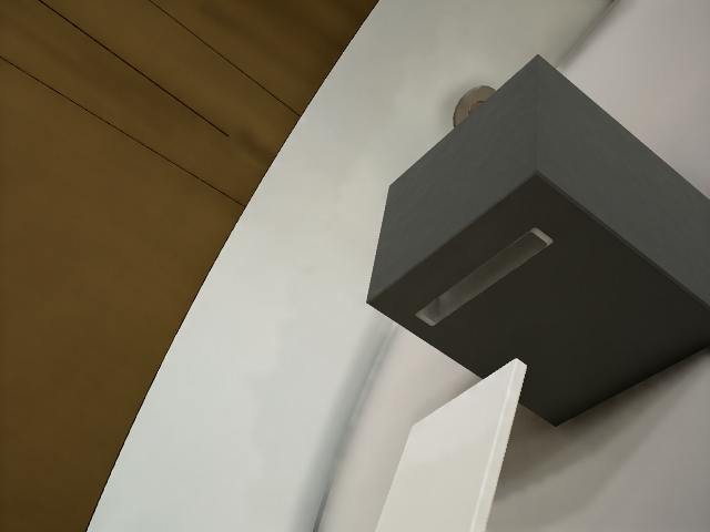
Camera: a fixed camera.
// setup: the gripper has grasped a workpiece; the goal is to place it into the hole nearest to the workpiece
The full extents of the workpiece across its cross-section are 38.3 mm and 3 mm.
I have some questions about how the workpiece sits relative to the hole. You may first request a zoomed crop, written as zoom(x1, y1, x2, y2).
zoom(230, 92, 670, 532)
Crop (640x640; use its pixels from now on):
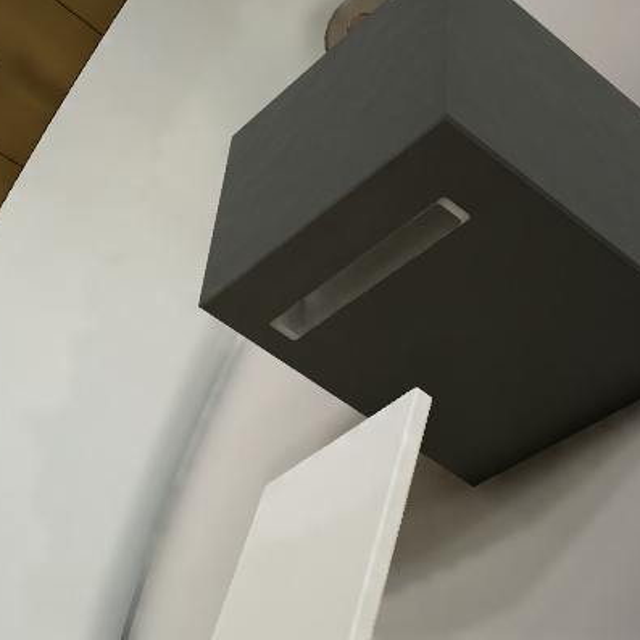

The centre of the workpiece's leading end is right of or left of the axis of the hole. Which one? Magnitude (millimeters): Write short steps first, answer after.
Leading end at (344, 441), hole at (364, 273)
Gap along the axis ≈ 39.4 mm
Pushed straight in, it lands at (358, 262)
Its miss has a component of 6.6 px left
Scale that way ≈ 5.77 px/mm
Offset = 6.6 / 5.77 = 1.1 mm
So: left, 1.1 mm

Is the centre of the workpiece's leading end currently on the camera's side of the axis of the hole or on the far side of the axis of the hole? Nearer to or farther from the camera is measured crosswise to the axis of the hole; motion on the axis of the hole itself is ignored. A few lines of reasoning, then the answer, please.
Leading end at (344, 441), hole at (364, 273)
Gap along the axis ≈ 39.4 mm
Pushed straight in, it lands at (358, 262)
Its miss has a component of 10.3 px towards the camera
Scale that way ≈ 4.1 px/mm
Offset = 10.3 / 4.1 = 2.5 mm
So: camera's side

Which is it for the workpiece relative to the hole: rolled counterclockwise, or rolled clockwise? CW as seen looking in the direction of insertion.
counterclockwise

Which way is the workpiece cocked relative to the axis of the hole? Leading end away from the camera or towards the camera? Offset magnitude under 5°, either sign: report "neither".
neither

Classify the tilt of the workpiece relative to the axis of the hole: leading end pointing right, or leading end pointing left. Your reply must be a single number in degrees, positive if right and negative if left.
10

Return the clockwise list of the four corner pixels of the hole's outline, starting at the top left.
(275, 320), (437, 202), (463, 221), (299, 336)

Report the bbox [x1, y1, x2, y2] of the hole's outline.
[275, 202, 463, 336]

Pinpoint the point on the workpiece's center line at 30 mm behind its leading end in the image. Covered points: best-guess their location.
(293, 607)

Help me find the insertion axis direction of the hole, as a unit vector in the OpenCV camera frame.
[0.15, -0.69, 0.71]

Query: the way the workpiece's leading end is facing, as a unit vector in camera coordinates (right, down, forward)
[0.32, -0.65, 0.69]

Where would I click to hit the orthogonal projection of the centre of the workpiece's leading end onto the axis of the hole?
(351, 452)

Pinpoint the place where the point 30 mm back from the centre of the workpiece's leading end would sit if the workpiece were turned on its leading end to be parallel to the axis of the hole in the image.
(330, 615)
